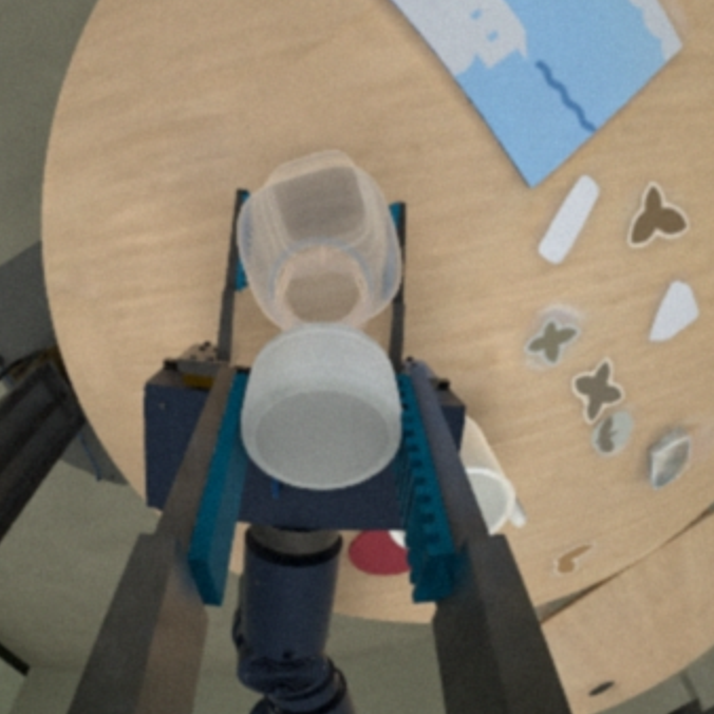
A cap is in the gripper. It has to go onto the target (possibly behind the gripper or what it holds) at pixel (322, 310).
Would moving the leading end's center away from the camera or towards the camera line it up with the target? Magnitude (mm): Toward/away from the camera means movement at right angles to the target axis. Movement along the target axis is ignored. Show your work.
Leading end at (322, 378), target at (322, 310)
Gap along the axis ≈ 23.7 mm
Pushed straight on, it lands at (321, 335)
Its miss has a component of 24.7 px away from the camera
Scale that way ≈ 3.32 px/mm
Offset = 24.7 / 3.32 = 7.4 mm
Answer: towards, 7.4 mm

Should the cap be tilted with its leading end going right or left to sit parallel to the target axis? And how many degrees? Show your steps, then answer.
Leading end at (322, 378)
20 mm back along its center line: (322, 436)
If it were straight, that would be at (322, 428)
The difference has a component of 0.6 px left
At about 5.11 px/mm, that's 0.6 / 5.11 = 0.1 mm
Its rear end leans asin(0.1 / 20) = 0° that way
Answer: 0°

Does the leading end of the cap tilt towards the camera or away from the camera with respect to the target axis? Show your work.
If it were straight, the cap would be seen about 30° from end-on
It's seen about 36° from end-on
Its rear end leans 36 - 30 = 6° away from the camera, so its leading end points towards the camera
Answer: towards
